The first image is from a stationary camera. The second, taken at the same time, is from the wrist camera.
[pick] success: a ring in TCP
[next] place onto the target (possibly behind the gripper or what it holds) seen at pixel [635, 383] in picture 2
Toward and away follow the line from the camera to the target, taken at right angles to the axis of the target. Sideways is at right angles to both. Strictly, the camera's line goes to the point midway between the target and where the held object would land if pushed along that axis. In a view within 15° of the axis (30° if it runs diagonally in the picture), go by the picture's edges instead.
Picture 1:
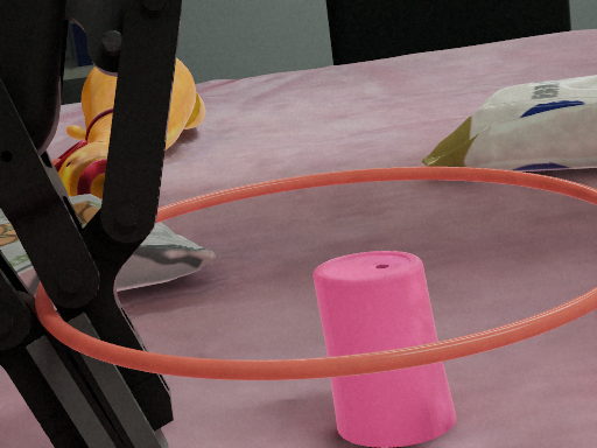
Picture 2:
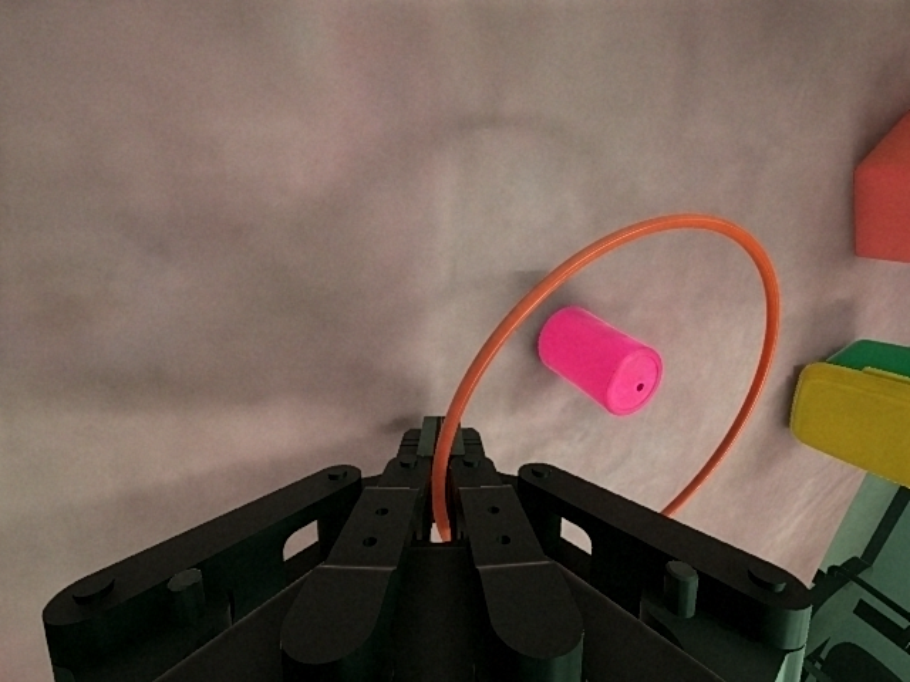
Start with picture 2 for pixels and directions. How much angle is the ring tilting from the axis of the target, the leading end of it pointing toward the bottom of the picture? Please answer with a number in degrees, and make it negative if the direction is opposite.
-2.6
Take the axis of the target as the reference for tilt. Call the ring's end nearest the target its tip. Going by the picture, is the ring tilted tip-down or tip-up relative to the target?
tip-up
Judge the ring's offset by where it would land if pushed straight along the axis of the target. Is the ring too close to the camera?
Yes.
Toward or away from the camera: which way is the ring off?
Toward the camera
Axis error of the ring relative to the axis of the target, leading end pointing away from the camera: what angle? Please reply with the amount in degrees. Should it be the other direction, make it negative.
-2.0
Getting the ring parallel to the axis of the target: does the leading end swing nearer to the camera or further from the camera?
Further
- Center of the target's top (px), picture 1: [367, 265]
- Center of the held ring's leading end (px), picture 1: [340, 259]
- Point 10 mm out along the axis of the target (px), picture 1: [362, 227]
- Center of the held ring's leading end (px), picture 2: [622, 426]
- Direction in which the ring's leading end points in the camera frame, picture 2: [-0.39, -0.40, 0.83]
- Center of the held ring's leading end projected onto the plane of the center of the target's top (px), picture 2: [610, 417]
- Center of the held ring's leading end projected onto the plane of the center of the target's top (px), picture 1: [343, 283]
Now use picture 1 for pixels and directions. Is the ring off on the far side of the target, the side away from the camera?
No
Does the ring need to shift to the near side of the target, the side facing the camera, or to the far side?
far
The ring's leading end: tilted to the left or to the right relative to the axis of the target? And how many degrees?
0.9° left
